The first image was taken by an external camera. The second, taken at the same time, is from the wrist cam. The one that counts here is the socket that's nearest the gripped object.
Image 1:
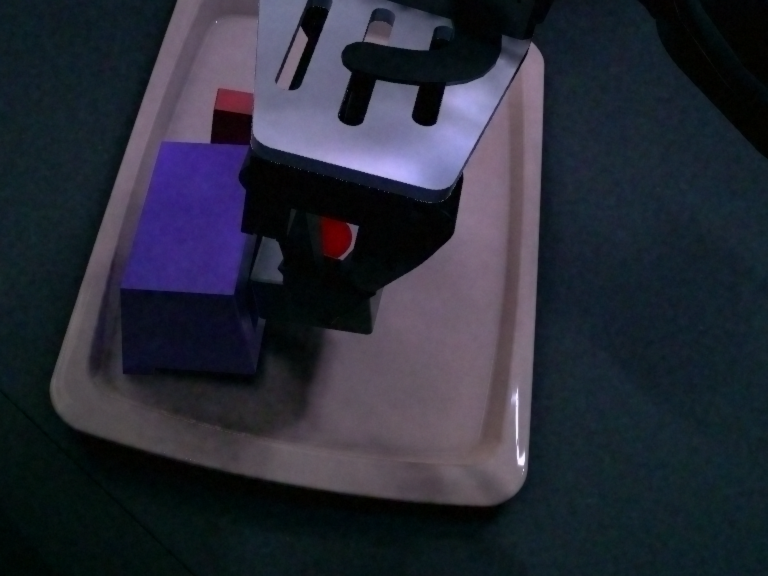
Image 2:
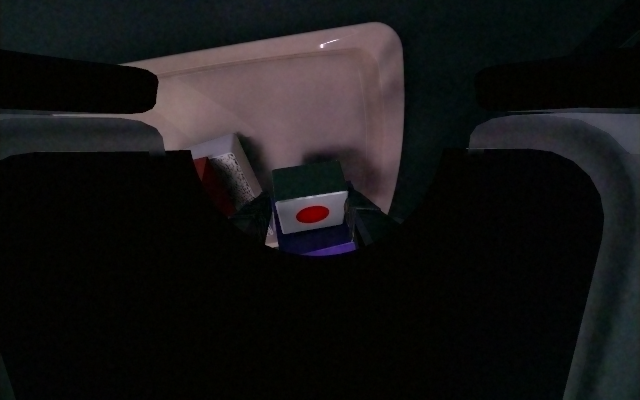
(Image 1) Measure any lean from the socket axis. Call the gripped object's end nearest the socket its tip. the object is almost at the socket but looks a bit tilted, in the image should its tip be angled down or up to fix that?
its tip should be angled down.
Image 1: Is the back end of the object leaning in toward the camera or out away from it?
toward
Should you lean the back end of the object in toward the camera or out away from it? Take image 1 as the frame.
away
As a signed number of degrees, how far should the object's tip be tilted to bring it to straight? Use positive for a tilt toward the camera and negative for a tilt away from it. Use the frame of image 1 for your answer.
+2°
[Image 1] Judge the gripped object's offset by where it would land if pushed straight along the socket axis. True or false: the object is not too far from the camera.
False
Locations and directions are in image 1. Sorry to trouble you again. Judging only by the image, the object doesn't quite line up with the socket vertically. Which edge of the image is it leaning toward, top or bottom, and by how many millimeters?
Top, 4 mm
